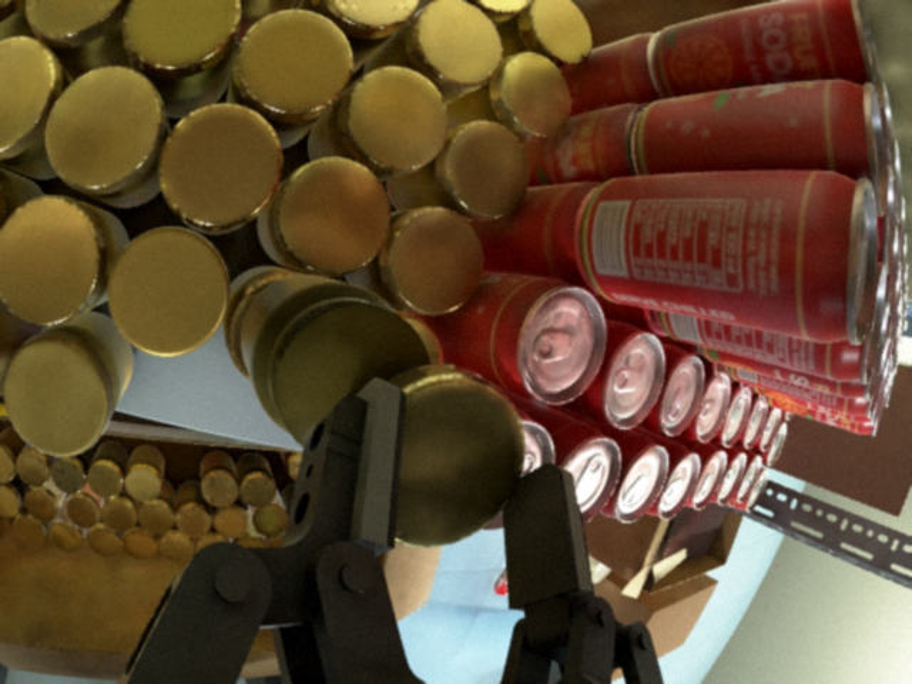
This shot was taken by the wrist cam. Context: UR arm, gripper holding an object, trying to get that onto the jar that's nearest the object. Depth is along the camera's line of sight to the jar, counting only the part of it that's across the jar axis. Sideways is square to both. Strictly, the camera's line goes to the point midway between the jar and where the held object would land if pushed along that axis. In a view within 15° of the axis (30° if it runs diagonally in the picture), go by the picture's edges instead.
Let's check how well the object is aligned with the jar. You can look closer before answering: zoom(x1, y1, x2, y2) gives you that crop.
zoom(170, 210, 620, 660)
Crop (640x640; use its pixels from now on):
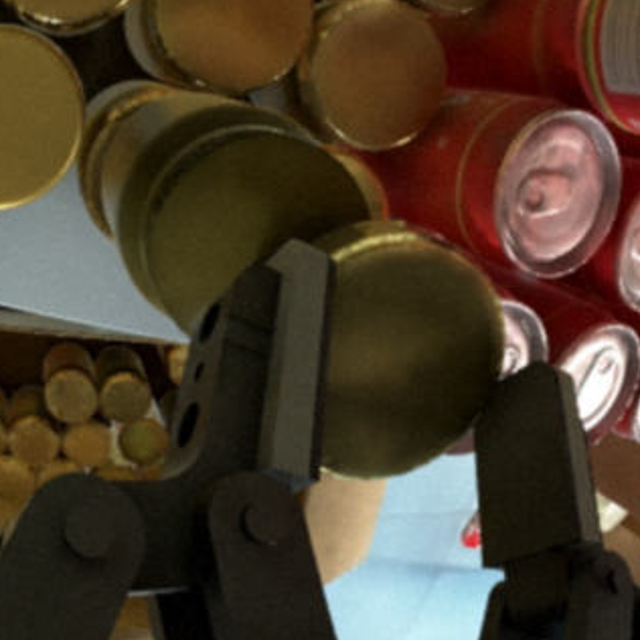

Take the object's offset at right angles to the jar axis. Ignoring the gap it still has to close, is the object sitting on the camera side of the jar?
No

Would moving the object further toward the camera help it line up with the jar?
Yes

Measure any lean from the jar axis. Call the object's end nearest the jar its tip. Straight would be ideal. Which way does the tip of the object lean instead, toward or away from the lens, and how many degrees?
Away from the lens, 6°

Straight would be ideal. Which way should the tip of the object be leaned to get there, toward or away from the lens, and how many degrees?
Toward the lens, 6°

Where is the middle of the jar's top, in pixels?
(268, 253)

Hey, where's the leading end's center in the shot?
(373, 347)

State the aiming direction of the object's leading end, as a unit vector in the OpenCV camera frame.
[-0.43, -0.13, 0.89]

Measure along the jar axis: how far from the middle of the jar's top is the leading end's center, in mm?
7.0 mm

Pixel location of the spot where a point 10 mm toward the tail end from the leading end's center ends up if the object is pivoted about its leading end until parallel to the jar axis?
(398, 369)

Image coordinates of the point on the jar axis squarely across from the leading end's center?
(281, 264)

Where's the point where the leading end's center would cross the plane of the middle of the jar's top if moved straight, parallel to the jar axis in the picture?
(356, 334)
